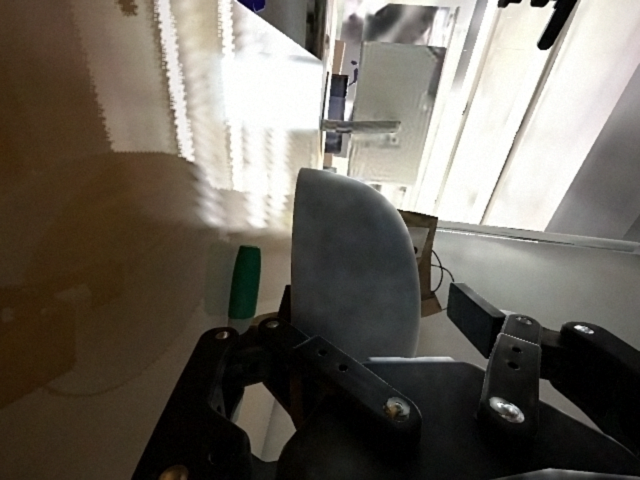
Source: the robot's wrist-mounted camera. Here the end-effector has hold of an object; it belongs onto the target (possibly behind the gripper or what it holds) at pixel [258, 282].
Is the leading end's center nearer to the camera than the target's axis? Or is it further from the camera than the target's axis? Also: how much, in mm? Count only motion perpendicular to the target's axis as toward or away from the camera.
Unclear from this view: somewhere between 11 mm nearer and 2 mm further. A closer look or another angle would help.

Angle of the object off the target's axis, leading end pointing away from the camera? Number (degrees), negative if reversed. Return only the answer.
-1

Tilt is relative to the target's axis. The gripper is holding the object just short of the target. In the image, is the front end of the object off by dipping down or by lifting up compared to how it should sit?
down

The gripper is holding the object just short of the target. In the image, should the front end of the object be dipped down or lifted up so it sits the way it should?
up

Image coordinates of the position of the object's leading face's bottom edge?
[303, 420]

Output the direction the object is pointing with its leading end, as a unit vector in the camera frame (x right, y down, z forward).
[-1.00, 0.01, 0.01]

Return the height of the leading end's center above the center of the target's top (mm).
36

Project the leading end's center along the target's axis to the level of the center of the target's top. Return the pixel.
[257, 283]
